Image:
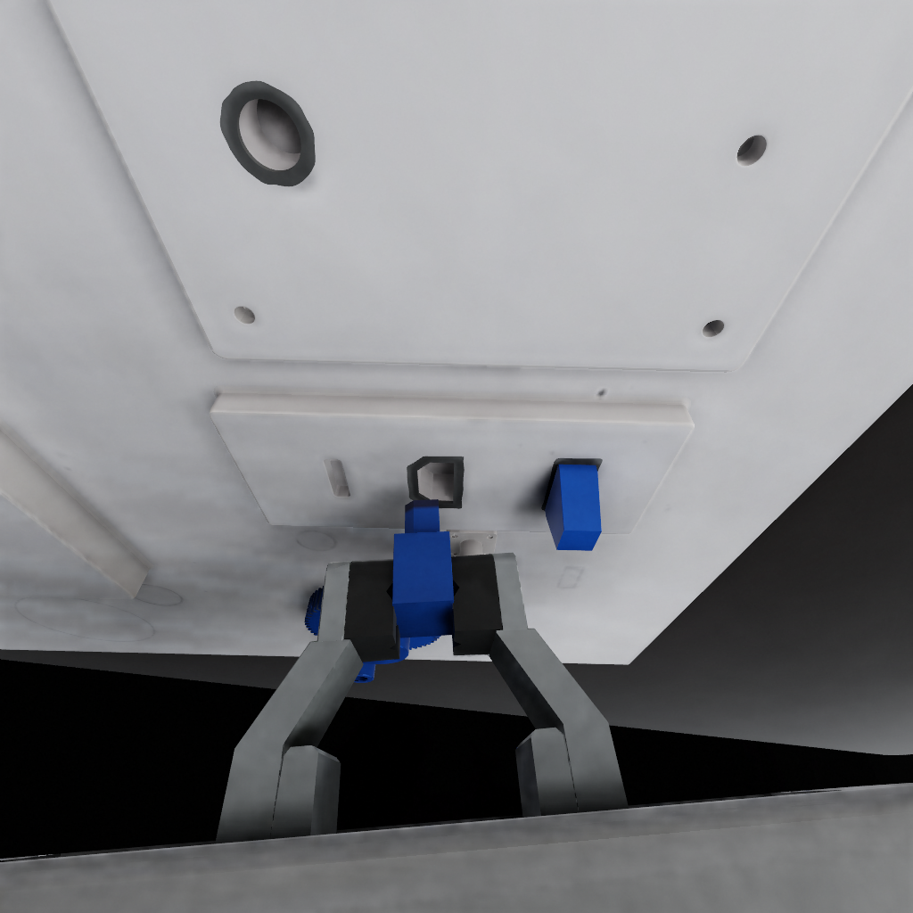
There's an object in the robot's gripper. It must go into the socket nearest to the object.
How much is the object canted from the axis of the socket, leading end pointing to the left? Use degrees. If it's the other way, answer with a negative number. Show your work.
Leading end at (422, 518)
20 mm back along its center line: (424, 594)
If it were straight, that would be at (416, 593)
The difference has a component of 7.6 px to the right
At about 4.45 px/mm, that's 7.6 / 4.45 = 1.7 mm
Its tail end leans asin(1.7 / 20) = 5° that way, so its leading end points to the left
=> 5

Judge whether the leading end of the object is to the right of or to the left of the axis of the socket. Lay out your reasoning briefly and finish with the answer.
Leading end at (422, 518), socket at (435, 483)
Gap along the axis ≈ 13.5 mm
Pushed straight in, it lands at (425, 476)
Its miss has a component of 10.3 px to the left
Scale that way ≈ 3.63 px/mm
Offset = 10.3 / 3.63 = 2.8 mm
=> Left

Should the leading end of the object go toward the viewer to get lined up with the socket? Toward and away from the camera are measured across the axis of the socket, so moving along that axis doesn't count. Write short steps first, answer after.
Leading end at (422, 518), socket at (435, 483)
Gap along the axis ≈ 13.5 mm
Pushed straight in, it lands at (425, 476)
Its miss has a component of 6.4 px toward the viewer
Scale that way ≈ 2.22 px/mm
Offset = 6.4 / 2.22 = 2.9 mm
=> No
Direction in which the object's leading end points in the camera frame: [-0.07, -0.77, 0.64]
